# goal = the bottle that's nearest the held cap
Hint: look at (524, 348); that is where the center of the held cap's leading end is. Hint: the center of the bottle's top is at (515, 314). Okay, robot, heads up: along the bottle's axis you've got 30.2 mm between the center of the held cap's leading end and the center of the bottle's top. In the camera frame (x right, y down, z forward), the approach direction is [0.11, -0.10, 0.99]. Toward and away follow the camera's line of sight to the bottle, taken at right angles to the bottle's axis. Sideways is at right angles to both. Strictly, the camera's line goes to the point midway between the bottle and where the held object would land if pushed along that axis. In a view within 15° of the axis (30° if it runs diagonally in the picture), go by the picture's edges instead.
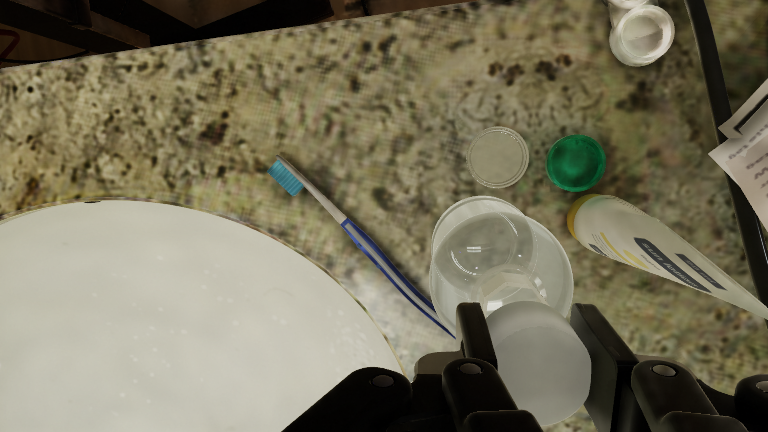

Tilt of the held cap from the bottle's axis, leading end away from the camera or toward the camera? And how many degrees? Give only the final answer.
5.7° toward
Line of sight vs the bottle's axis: 17.2°
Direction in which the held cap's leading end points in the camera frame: [0.04, -0.18, 0.98]
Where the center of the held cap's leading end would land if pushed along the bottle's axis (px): (511, 318)
